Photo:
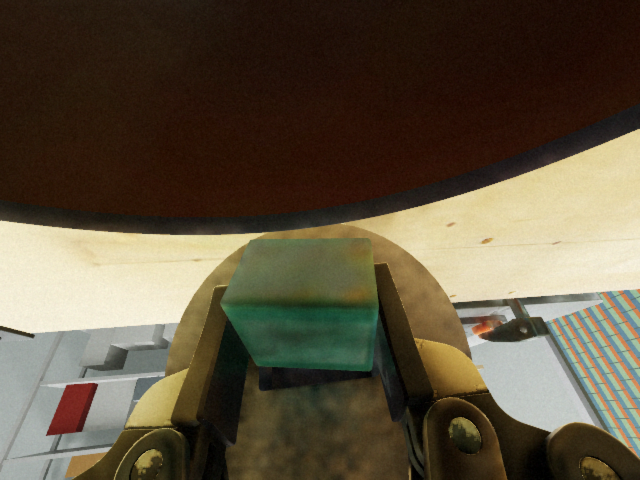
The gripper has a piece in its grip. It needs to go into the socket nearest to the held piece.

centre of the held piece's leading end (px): x=315, y=334
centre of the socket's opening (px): x=315, y=339
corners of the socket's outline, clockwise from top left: x=260, y=309, x=363, y=296, x=380, y=375, x=258, y=391
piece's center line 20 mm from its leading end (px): x=310, y=302
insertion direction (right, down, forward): [0.05, 0.55, 0.84]
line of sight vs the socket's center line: 12 deg
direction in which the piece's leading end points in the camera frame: [0.08, 0.76, 0.64]
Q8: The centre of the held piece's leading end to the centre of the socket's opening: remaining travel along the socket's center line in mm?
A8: Hard to tell when looking along the axis: roughly 0 to 9 mm. A side view would settle it.
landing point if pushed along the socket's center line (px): x=316, y=337
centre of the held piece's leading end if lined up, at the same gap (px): x=314, y=337
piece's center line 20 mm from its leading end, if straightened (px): x=311, y=319
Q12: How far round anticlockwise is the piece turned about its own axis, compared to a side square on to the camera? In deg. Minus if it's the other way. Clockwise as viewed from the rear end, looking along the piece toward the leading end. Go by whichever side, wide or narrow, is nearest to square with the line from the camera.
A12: -14
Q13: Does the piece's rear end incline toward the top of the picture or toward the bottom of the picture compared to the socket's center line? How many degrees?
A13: 17 deg up
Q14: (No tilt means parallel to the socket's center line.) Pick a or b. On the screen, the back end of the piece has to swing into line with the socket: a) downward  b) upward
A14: a
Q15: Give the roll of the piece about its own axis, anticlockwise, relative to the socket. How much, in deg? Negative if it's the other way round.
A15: -10
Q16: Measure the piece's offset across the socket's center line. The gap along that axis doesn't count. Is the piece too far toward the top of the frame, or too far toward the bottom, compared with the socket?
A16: Too far toward the top
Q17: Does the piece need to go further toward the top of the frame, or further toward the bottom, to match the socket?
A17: Further toward the bottom
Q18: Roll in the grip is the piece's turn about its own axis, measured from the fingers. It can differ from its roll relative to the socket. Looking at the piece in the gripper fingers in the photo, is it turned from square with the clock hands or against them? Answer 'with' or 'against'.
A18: with
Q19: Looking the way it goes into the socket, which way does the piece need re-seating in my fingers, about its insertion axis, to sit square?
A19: Counterclockwise
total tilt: 17 deg
